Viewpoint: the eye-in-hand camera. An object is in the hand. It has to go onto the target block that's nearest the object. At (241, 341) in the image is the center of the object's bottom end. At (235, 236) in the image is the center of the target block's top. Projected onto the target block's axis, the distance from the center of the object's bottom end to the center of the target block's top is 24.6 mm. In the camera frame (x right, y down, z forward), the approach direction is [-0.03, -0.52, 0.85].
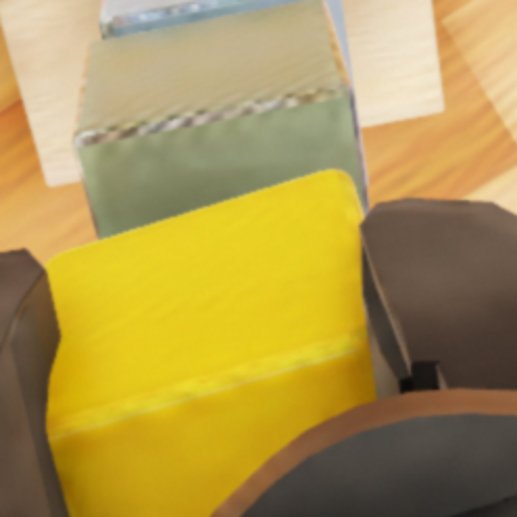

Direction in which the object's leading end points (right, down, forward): [-0.03, -0.52, 0.86]
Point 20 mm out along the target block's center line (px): (243, 331)
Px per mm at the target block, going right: 9.2
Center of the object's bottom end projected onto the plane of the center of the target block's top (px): (231, 222)
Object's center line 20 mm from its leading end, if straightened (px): (251, 470)
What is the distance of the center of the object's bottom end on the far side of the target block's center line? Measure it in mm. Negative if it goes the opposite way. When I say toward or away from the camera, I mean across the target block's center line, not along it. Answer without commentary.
-1.7
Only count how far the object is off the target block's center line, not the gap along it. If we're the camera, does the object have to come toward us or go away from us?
away from us
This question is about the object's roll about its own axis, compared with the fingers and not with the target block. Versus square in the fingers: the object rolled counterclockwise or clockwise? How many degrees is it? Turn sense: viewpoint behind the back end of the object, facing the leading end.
Counterclockwise, 9°
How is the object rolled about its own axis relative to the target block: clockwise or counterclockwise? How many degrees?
Counterclockwise, 7°
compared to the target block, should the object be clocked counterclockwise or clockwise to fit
clockwise
